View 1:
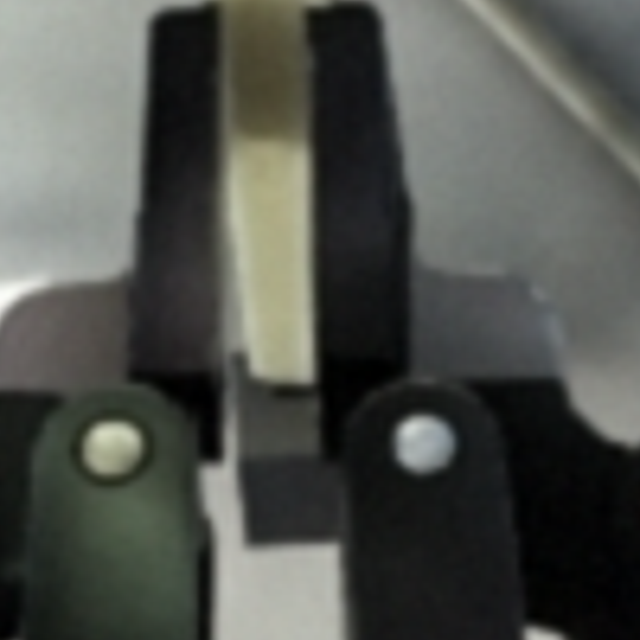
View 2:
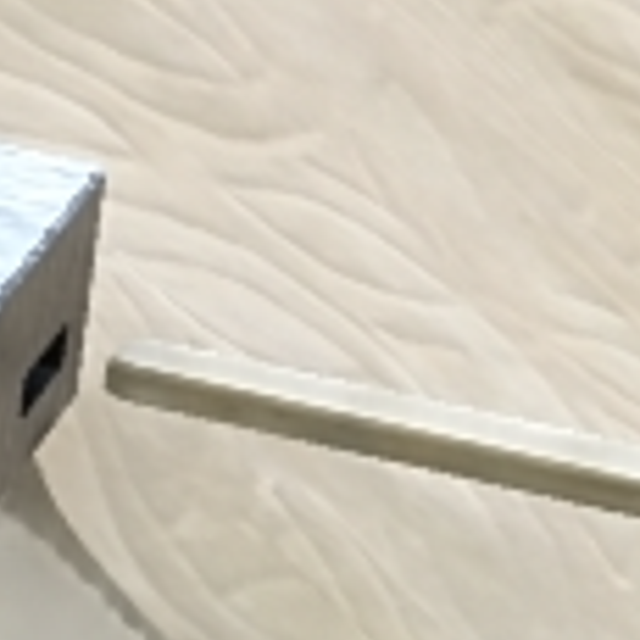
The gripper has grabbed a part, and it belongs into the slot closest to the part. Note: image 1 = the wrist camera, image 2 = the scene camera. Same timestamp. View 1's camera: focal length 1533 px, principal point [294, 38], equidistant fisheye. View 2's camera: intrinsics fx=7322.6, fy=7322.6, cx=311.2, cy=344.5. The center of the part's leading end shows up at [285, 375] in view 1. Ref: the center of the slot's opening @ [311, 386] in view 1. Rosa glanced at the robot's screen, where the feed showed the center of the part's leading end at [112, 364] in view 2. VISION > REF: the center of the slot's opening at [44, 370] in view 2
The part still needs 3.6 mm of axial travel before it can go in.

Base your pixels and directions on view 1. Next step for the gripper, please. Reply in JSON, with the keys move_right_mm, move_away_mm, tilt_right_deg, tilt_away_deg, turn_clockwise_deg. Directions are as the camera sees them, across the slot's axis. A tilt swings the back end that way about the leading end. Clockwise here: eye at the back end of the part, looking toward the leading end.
{"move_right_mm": 3.5, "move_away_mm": 0.1, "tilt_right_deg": 0, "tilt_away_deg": 0, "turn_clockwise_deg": -10}

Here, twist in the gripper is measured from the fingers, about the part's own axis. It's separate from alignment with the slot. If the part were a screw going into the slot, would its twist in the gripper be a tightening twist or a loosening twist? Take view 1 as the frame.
It would be a tightening twist of 8 degrees.
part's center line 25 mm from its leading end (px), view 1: [282, 285]
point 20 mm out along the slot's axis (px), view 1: [311, 318]
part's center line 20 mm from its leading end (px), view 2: [416, 432]
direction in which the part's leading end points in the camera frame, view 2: [-0.96, -0.21, 0.17]
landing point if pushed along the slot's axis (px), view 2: [58, 352]
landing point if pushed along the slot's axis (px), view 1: [285, 386]

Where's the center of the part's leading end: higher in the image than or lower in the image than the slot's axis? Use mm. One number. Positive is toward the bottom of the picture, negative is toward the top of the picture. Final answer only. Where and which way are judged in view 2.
-1.3

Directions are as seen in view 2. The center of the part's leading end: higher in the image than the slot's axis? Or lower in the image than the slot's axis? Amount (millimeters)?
1.3 mm higher

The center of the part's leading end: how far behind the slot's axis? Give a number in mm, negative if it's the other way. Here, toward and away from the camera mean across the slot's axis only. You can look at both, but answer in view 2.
3.2

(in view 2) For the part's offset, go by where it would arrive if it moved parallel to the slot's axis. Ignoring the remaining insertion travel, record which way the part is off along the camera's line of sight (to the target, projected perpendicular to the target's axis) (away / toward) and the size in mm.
Away, 3.2 mm
